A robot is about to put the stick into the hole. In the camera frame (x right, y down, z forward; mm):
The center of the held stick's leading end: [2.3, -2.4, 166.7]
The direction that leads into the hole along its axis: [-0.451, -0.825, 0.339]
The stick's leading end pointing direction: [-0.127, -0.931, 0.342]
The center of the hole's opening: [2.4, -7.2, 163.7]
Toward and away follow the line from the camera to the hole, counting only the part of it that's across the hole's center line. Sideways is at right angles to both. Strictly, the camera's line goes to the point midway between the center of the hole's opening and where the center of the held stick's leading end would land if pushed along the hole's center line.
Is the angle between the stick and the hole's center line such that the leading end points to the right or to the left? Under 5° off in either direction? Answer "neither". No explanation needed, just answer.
right
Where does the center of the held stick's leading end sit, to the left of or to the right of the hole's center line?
left
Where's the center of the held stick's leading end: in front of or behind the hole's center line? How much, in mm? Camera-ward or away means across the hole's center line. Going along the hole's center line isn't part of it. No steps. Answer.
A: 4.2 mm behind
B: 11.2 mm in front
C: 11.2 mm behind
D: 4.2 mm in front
A
